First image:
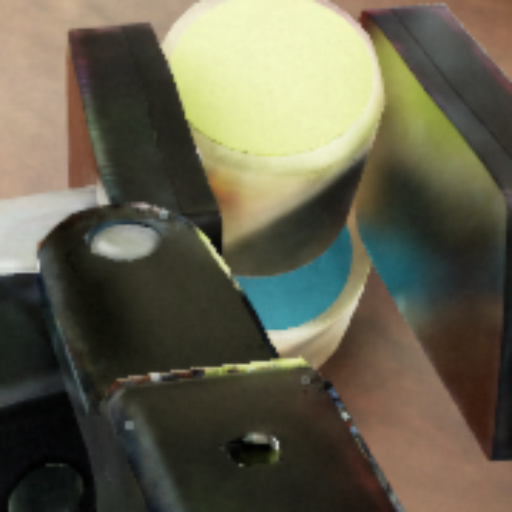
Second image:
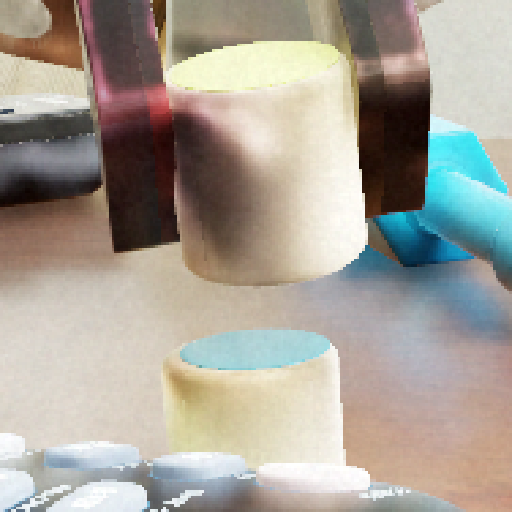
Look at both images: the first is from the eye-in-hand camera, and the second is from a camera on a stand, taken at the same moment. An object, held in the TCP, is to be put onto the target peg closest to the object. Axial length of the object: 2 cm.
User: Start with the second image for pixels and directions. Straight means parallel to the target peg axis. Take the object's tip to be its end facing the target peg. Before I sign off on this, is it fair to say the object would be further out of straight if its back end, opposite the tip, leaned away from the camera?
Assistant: No
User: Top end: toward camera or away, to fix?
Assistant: away
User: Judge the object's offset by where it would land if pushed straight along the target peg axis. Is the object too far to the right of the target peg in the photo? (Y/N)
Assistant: Y
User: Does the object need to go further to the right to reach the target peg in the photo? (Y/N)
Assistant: N
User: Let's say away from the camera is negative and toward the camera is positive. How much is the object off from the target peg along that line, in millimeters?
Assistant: +1.1 mm
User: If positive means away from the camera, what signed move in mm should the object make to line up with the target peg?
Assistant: +1.1 mm
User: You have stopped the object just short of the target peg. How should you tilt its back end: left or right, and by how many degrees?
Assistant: Right, 2.6°
